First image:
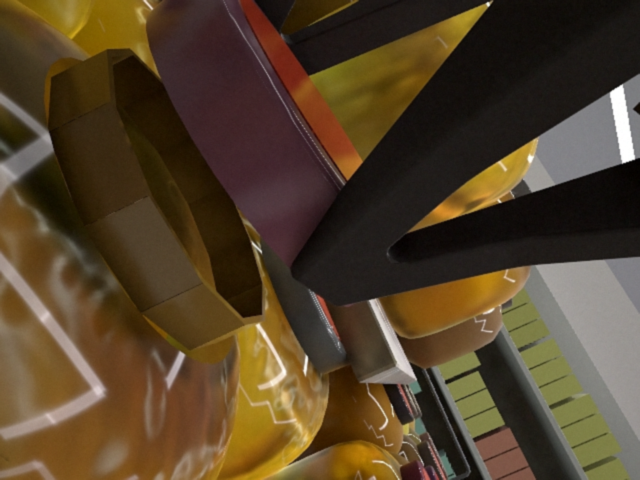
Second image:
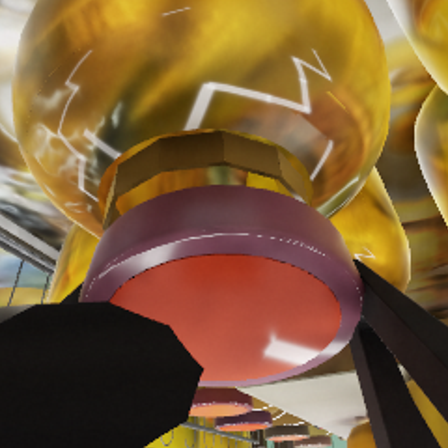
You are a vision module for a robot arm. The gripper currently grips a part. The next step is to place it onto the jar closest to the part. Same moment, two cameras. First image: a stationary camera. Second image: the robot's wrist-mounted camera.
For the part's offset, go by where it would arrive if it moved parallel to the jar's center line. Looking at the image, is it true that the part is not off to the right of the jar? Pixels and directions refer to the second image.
No
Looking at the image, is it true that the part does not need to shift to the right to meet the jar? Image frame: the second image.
Yes
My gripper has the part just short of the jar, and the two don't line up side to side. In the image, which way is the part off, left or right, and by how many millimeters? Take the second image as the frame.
Right, 3.0 mm
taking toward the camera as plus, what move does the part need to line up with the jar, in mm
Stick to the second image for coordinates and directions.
+3.3 mm
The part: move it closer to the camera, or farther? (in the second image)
Closer
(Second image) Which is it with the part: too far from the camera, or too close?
Too far from the camera, 3.3 mm.
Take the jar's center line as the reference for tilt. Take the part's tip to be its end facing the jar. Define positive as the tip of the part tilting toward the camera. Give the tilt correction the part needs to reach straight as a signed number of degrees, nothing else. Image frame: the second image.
11
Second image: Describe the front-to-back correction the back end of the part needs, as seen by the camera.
Leaning away from the camera
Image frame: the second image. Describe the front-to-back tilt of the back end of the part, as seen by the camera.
Leaning toward the camera
